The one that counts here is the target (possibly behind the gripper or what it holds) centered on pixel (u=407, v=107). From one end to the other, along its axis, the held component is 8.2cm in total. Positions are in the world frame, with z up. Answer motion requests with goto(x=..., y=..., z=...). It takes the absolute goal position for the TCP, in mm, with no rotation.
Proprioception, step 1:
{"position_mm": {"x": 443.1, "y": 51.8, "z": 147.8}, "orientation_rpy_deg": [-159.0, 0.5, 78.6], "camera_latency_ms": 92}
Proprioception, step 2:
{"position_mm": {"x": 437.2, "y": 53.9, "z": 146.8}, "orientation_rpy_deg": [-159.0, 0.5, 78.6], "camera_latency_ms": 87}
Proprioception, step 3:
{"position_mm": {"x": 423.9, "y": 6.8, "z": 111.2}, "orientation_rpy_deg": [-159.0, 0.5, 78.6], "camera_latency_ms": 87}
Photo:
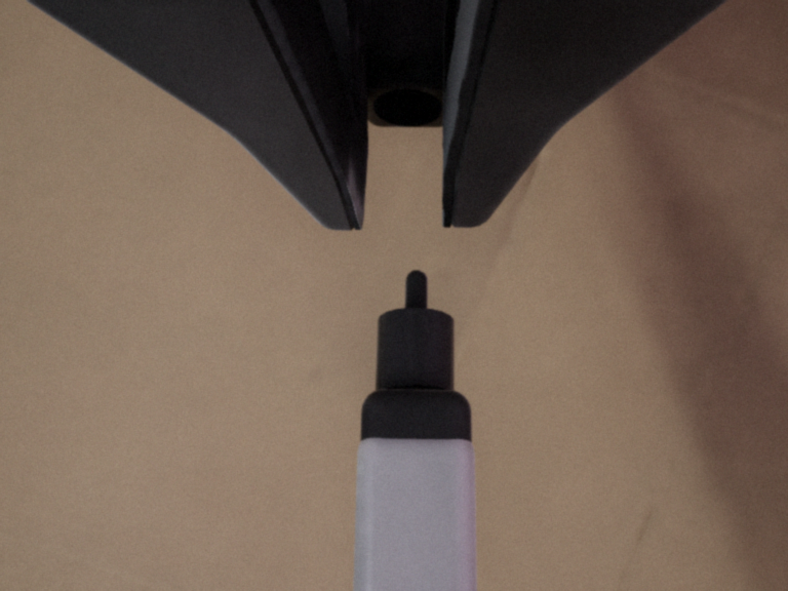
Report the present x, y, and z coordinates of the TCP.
{"x": 423.9, "y": 6.8, "z": 111.2}
